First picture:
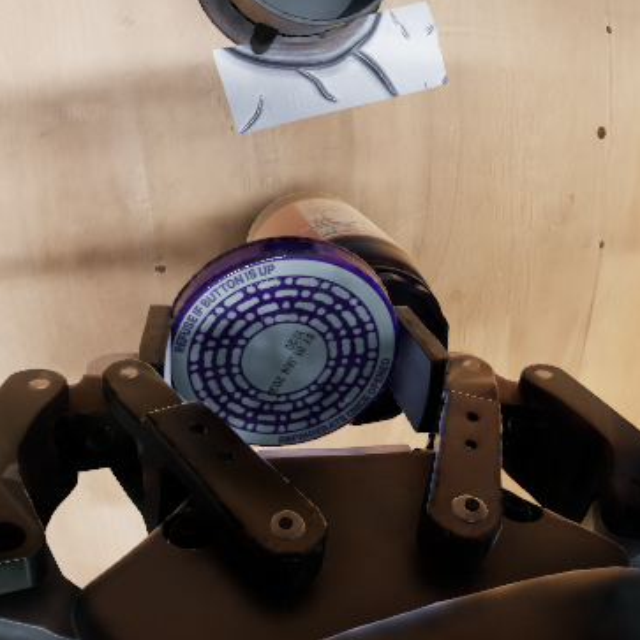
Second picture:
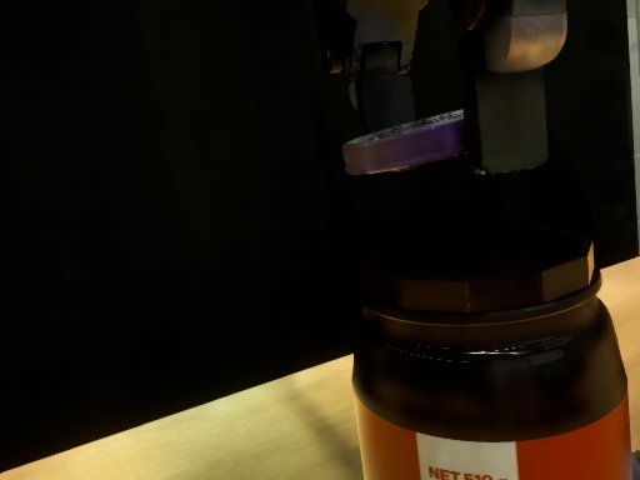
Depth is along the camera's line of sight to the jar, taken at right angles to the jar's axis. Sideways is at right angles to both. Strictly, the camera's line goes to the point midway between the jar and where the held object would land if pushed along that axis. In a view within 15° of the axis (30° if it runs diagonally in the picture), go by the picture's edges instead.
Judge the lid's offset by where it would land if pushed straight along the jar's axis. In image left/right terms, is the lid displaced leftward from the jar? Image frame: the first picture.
Yes

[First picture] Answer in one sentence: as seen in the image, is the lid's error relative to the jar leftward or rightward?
Its error is leftward.

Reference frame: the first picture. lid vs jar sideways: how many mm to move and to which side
24.8 mm, right

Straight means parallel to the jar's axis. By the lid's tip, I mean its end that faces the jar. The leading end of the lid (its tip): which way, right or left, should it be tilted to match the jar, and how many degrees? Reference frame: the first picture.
Left, 3.5°

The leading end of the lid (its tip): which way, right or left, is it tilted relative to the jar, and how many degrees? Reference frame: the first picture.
Right, 3.5°

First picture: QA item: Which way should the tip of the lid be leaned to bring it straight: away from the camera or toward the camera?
The tip should be leaned 6.0° away from the camera.

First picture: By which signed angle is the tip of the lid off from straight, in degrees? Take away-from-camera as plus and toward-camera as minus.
-6.0°

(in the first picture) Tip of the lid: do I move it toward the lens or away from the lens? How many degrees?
Away from the lens, 6.0°

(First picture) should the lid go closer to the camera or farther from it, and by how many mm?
farther from the camera, 36.5 mm

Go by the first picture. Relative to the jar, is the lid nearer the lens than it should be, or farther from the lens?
Nearer

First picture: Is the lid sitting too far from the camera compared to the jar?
No
